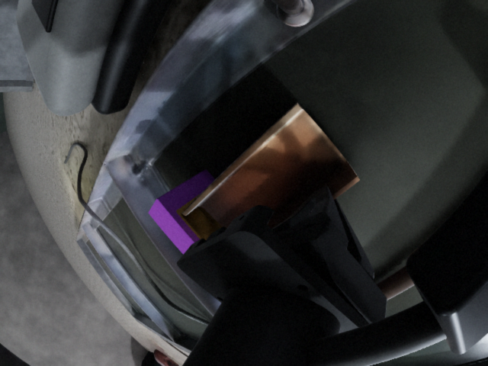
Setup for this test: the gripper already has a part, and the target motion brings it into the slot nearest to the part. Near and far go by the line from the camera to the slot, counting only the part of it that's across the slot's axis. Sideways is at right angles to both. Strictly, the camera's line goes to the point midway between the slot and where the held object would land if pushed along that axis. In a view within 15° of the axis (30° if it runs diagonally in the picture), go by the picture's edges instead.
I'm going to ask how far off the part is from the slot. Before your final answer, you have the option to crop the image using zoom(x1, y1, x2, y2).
zoom(110, 80, 390, 360)
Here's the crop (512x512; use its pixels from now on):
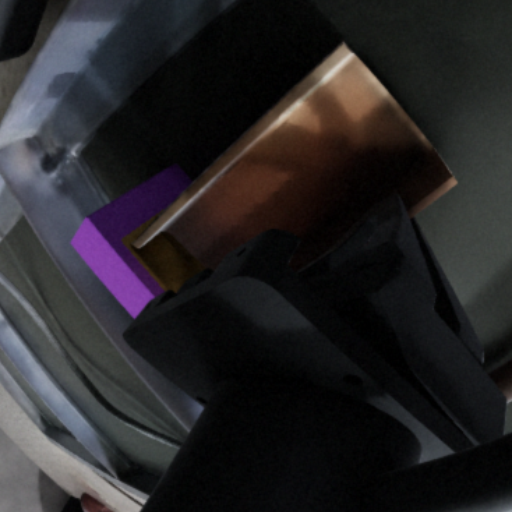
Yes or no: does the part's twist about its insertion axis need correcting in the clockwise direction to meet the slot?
Yes
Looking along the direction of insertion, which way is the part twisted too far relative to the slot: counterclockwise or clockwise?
counterclockwise
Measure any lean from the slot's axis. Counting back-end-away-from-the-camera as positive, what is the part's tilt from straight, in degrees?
12.4 degrees
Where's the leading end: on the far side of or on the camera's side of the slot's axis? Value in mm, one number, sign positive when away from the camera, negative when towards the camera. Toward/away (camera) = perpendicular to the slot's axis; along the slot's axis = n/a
-5.2
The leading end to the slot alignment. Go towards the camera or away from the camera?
away
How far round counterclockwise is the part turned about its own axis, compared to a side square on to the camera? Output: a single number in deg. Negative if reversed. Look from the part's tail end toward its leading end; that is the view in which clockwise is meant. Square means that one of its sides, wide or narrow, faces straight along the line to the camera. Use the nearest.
+12.9
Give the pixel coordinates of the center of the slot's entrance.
(190, 278)
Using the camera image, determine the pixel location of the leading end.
(193, 274)
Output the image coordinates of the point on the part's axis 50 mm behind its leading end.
(263, 220)
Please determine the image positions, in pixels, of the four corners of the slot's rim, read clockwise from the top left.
(129, 244), (166, 216), (246, 306), (218, 343)
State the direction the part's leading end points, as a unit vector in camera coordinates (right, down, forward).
[-0.68, 0.59, 0.43]
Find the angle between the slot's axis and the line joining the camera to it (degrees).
38.5°
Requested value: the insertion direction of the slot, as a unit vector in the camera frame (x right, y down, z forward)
[-0.59, 0.53, 0.61]
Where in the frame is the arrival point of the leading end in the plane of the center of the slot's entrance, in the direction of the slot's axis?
(184, 282)
